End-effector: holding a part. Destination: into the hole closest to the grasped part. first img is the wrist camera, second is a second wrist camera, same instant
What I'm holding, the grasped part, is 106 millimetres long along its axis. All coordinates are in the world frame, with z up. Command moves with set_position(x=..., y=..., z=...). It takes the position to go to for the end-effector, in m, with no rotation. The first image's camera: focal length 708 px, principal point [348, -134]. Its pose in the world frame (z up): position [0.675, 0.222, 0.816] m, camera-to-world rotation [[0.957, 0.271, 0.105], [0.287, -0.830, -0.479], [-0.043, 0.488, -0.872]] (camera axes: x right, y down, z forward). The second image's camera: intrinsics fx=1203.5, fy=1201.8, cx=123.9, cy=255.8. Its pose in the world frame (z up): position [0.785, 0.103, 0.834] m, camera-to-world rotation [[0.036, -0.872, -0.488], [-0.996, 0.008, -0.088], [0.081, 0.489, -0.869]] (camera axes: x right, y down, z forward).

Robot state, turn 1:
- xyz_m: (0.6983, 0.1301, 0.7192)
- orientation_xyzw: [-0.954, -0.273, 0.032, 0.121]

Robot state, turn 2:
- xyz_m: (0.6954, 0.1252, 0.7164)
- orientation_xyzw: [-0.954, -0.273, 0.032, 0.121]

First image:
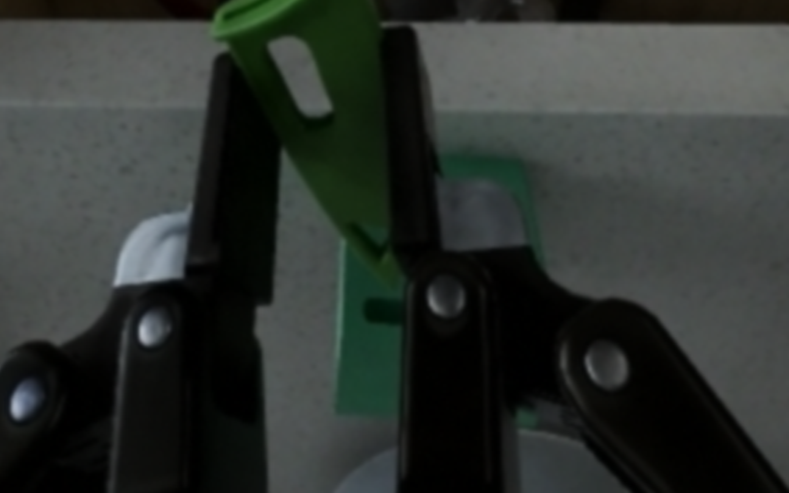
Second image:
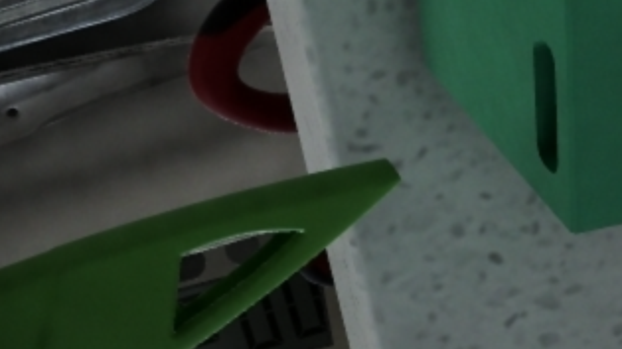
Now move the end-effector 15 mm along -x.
set_position(x=0.6804, y=0.1252, z=0.7164)
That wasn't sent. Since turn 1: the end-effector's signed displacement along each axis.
(-0.0029, -0.0049, -0.0028)
